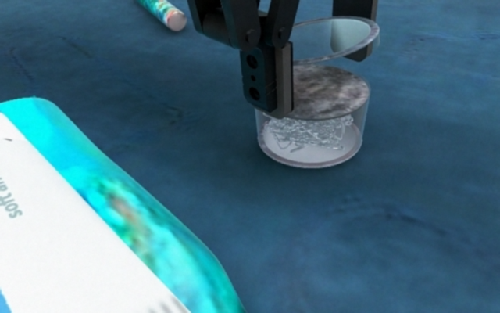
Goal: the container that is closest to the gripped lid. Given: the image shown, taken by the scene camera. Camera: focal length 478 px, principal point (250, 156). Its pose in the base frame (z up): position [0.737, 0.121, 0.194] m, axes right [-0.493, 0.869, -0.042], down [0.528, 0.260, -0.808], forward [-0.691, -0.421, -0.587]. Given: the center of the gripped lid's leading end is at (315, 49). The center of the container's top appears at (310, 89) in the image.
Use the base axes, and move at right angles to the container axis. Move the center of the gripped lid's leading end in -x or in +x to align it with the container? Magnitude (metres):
+x, 0.0039 m

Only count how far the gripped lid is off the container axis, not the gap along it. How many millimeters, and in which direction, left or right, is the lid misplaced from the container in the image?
1.5 mm, right

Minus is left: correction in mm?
-1.5 mm

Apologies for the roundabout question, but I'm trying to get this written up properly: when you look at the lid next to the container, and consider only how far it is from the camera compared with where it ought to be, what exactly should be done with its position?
Move it closer to the camera

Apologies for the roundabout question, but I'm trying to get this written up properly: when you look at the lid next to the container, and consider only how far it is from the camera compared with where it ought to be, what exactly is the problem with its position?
It's too far from the camera

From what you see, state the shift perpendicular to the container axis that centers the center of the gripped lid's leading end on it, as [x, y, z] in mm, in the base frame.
[3.9, 0.0, 0.0]

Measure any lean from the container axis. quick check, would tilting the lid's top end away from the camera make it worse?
yes

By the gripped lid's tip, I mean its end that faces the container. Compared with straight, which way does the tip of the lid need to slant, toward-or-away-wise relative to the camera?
Away from the camera

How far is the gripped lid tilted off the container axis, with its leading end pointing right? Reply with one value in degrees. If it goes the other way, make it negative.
11

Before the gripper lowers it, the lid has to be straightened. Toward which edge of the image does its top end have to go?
Right

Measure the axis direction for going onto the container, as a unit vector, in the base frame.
[0.00, 0.00, -1.00]
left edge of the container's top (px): (253, 87)
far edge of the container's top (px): (312, 63)
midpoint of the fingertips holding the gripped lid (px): (313, 76)
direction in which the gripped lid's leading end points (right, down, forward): [0.22, 0.84, 0.50]
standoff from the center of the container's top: 0.0194 m
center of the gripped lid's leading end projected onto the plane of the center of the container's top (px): (314, 85)
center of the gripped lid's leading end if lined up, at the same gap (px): (312, 53)
